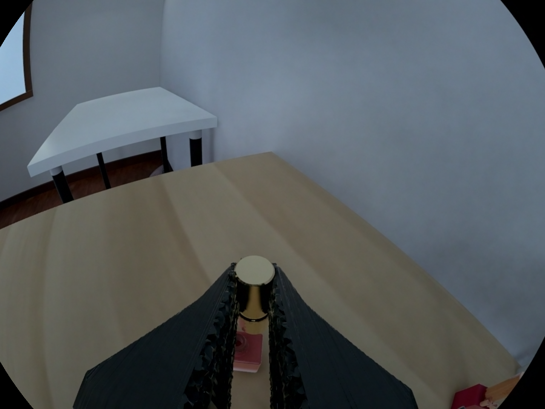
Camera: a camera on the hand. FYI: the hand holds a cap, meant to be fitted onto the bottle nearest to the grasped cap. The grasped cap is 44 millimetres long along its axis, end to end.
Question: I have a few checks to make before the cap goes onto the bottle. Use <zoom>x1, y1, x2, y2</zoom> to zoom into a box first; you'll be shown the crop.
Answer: <zoom>200, 260, 300, 360</zoom>
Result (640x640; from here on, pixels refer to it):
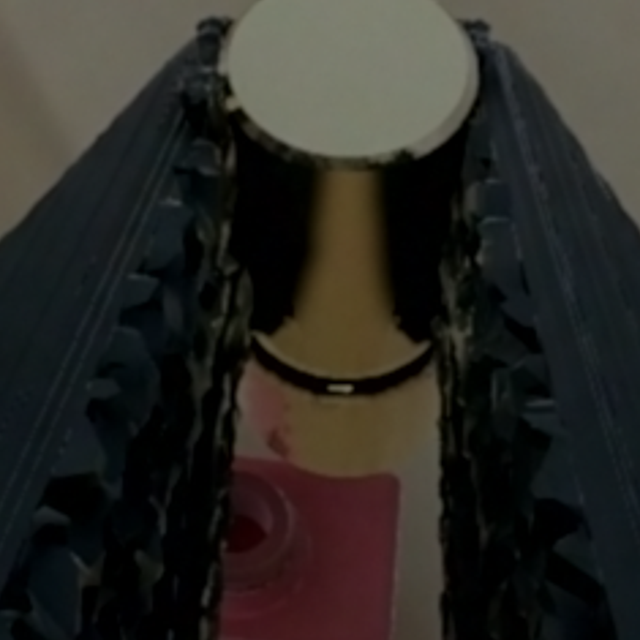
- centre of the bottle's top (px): [233, 519]
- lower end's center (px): [345, 383]
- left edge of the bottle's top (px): [176, 512]
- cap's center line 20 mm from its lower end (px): [345, 264]
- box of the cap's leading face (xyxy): [240, 296, 450, 476]
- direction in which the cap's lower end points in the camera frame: [-0.07, 0.83, 0.55]
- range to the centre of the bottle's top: 13.3 cm
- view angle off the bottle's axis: 16°
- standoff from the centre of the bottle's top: 18 mm
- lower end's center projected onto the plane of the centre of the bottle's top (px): [333, 451]
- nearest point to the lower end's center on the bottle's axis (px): [231, 459]
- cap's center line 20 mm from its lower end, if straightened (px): [362, 280]
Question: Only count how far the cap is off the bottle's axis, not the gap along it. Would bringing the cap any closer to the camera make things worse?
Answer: No
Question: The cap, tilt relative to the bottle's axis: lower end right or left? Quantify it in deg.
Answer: 4° right
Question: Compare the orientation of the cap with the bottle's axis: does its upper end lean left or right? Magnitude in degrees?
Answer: 4° left
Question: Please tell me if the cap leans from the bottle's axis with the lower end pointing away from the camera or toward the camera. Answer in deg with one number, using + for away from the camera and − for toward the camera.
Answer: -3
